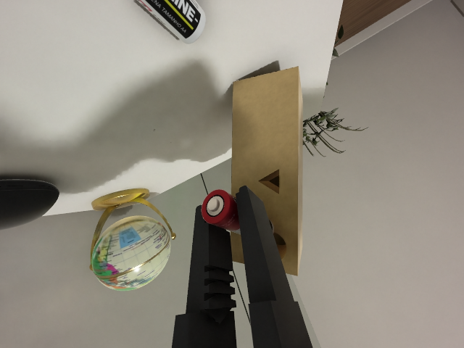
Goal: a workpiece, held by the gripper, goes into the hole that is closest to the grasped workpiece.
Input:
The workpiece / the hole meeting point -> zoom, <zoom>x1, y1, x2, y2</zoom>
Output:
<zoom>190, 160, 340, 310</zoom>
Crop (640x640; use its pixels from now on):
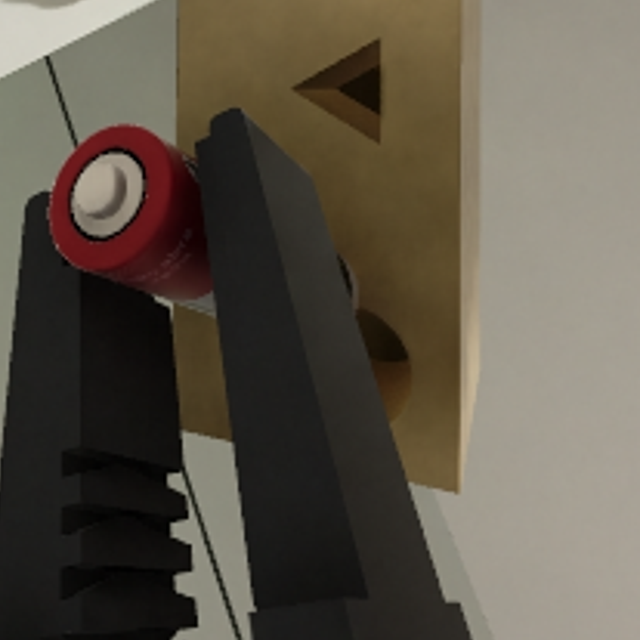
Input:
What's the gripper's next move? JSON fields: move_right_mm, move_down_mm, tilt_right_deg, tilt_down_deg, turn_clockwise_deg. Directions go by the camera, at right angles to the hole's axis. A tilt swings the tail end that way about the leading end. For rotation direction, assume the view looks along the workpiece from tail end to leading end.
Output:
{"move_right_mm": 3.6, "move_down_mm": 11.1, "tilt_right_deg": 9, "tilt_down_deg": 23, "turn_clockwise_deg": 0}
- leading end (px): x=312, y=296
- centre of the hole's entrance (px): x=347, y=367
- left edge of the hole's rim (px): x=286, y=358
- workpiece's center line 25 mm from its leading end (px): x=228, y=254
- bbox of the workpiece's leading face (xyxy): [266, 246, 360, 349]
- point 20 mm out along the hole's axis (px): x=311, y=424
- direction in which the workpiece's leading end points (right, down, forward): [0.52, 0.43, 0.74]
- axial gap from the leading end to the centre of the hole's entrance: 0.0053 m
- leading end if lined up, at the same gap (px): x=338, y=380
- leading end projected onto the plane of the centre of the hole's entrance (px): x=321, y=286
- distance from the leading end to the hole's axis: 0.0117 m
